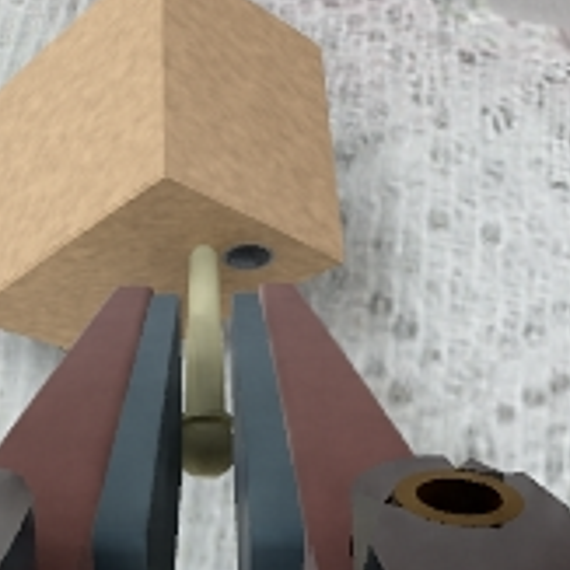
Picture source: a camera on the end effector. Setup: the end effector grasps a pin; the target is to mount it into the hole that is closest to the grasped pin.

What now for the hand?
Shift the pin 5.6 mm to the right and 2.7 mm further from the camera. Then slide it straight in.
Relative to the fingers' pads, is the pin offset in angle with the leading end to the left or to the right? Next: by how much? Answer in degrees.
0 degrees
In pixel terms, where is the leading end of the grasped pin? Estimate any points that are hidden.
(203, 250)
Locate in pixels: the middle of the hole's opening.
(248, 257)
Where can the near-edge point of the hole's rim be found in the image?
(248, 245)
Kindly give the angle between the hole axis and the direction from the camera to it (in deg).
60
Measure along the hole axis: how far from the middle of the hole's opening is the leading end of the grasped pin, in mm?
0.2 mm
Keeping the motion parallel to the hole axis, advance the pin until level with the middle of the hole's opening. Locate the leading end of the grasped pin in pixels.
(203, 248)
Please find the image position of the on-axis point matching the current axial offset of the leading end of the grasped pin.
(248, 258)
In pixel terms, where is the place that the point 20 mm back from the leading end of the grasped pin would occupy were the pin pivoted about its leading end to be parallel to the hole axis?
(208, 396)
